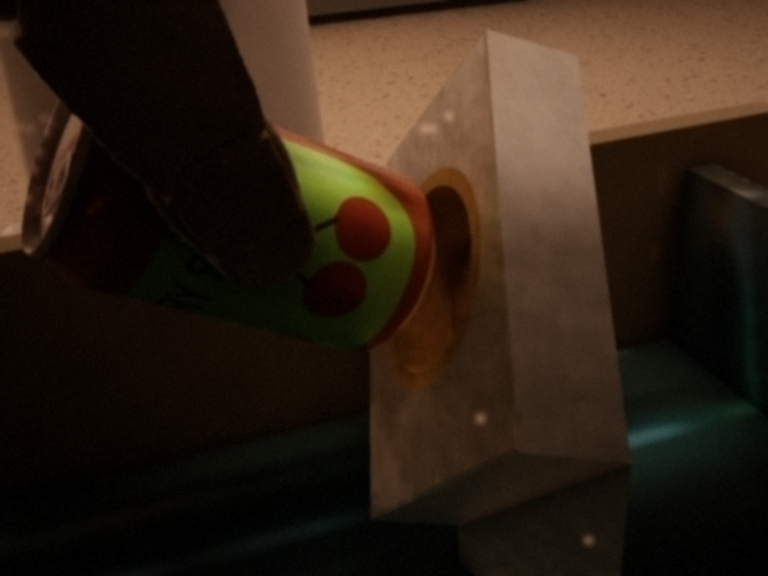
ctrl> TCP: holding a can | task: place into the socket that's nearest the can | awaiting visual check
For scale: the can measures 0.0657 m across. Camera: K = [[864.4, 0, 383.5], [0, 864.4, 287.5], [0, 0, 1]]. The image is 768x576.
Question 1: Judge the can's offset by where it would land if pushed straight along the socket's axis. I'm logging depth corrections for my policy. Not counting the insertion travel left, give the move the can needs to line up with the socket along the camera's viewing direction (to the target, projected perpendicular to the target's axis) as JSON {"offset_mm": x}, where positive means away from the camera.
{"offset_mm": -11.2}

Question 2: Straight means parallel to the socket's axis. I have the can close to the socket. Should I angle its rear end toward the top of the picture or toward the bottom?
Bottom

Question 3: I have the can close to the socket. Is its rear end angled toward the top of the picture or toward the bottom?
Top

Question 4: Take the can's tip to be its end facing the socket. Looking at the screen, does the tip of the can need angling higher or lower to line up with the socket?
Higher

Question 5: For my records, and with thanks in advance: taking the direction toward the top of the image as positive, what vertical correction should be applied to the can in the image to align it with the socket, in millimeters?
-1.2 mm

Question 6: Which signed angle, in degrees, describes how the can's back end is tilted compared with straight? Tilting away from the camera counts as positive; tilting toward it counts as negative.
-12.2°

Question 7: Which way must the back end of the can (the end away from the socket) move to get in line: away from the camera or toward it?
Away from the camera
